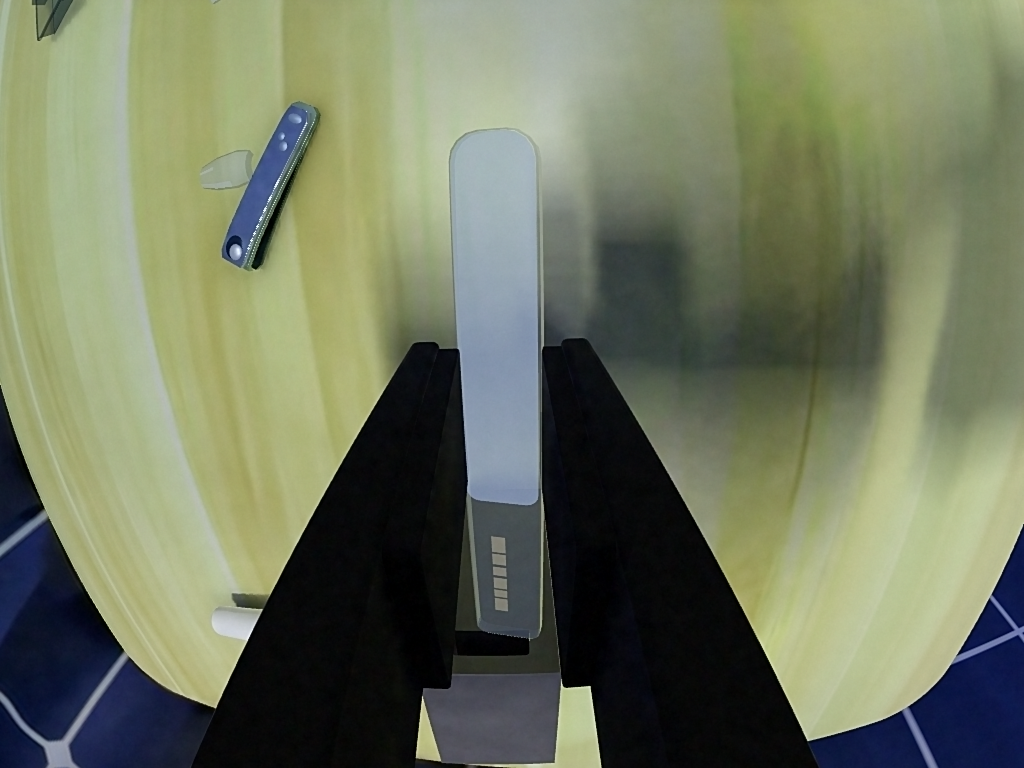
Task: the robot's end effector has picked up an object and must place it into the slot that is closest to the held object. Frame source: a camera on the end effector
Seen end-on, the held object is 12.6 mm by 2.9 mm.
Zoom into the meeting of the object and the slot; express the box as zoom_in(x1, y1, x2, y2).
zoom_in(300, 368, 700, 768)
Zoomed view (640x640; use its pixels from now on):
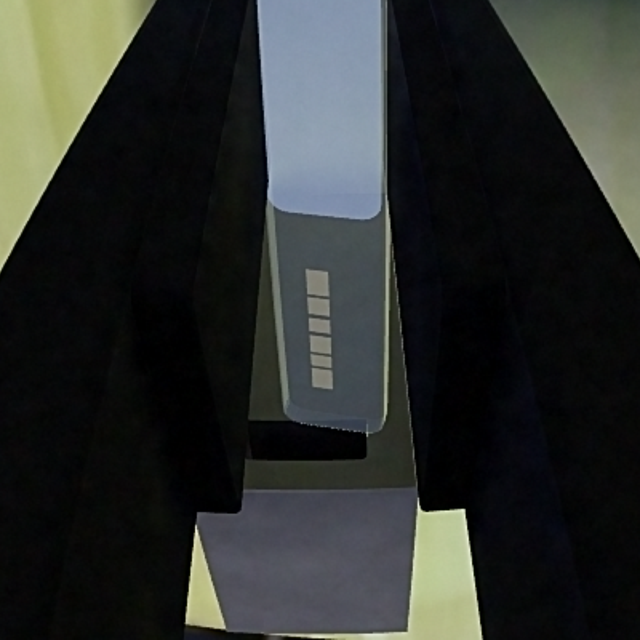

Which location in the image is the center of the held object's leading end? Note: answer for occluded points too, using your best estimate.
[335, 421]

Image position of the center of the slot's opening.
[305, 439]

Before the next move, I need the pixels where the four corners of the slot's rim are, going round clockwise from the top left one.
[246, 419], [366, 419], [368, 459], [241, 459]

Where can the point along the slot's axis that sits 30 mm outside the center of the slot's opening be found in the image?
[292, 278]

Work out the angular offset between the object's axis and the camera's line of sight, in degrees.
42.5°

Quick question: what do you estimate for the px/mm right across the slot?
7.1

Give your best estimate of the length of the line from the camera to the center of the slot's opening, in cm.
11.6 cm

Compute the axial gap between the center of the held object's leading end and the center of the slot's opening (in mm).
12.0 mm

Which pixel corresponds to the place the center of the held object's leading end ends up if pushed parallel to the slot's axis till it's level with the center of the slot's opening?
[337, 478]

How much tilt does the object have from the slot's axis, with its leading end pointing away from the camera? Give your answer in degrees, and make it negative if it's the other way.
-0.7

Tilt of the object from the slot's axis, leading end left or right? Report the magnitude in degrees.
Left, 0.2°

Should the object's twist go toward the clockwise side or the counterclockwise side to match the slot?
counterclockwise

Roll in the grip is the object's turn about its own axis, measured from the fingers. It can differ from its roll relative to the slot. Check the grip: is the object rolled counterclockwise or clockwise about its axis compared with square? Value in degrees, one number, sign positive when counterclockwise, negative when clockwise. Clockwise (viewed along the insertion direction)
-13.5

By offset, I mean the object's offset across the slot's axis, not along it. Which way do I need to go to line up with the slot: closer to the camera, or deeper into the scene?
Deeper into the scene.
